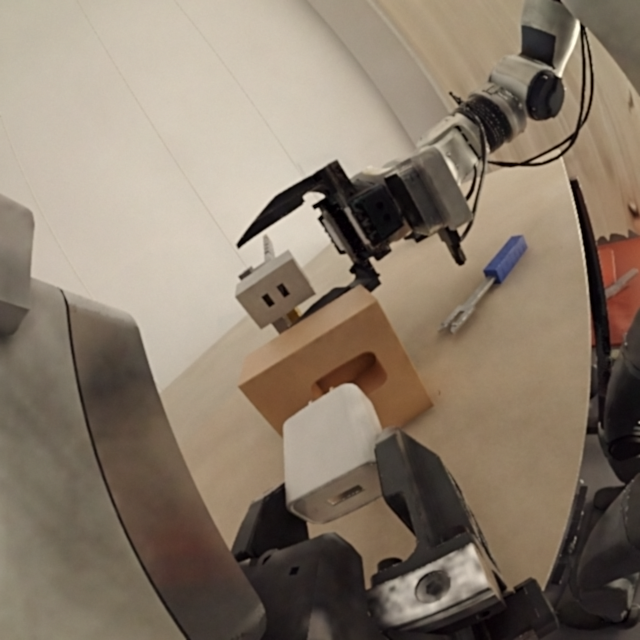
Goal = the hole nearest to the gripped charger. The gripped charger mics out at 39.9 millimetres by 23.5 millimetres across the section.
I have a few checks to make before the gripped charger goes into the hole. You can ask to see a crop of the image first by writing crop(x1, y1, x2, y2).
crop(180, 240, 430, 490)
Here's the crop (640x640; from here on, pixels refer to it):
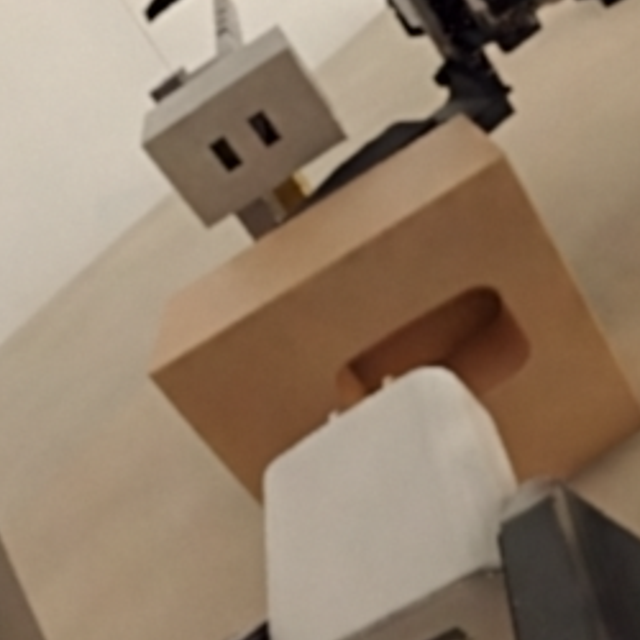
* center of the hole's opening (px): (434,367)
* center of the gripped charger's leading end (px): (367,401)
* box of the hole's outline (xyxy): [322, 272, 541, 452]
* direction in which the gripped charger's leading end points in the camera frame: [-0.11, -0.39, 0.91]
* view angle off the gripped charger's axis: 38°
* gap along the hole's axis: 23.0 mm
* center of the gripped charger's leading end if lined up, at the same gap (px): (456,421)
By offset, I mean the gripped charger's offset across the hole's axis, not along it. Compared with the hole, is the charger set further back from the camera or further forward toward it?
Further forward
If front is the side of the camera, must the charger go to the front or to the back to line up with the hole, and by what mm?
To the back, 10.8 mm.
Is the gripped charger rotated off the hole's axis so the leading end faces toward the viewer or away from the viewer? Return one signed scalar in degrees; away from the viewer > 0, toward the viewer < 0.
-6
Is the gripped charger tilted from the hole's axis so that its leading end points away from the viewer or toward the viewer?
toward
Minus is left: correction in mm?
15.4 mm
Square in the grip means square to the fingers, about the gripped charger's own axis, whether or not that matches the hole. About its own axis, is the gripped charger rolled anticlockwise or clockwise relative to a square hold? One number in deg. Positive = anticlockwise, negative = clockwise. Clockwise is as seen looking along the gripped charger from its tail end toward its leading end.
4
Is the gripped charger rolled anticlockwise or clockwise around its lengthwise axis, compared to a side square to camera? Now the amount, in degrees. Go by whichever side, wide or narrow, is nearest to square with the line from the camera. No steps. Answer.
anticlockwise, 27°
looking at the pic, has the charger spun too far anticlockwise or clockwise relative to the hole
anticlockwise
